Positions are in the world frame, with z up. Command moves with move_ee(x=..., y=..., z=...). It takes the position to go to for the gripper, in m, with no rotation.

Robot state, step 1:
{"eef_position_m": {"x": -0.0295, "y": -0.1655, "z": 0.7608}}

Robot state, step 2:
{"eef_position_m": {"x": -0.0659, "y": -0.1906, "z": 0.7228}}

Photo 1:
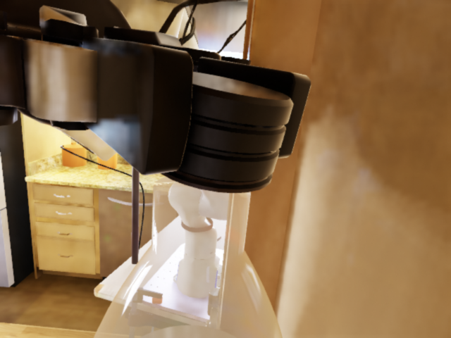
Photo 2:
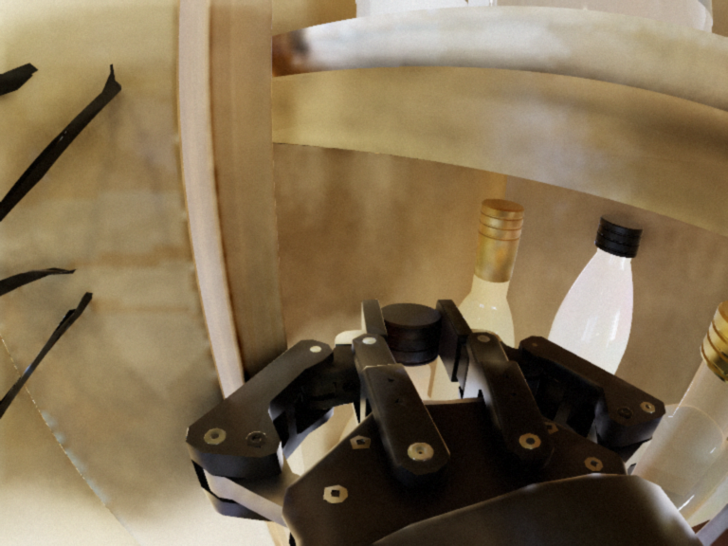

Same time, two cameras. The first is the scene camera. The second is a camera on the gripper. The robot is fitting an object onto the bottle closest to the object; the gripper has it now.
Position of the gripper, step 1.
{"x": -0.0295, "y": -0.1655, "z": 0.7608}

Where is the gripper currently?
{"x": -0.0659, "y": -0.1906, "z": 0.7228}

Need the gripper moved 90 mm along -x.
move_ee(x=-0.1559, y=-0.1906, z=0.7228)
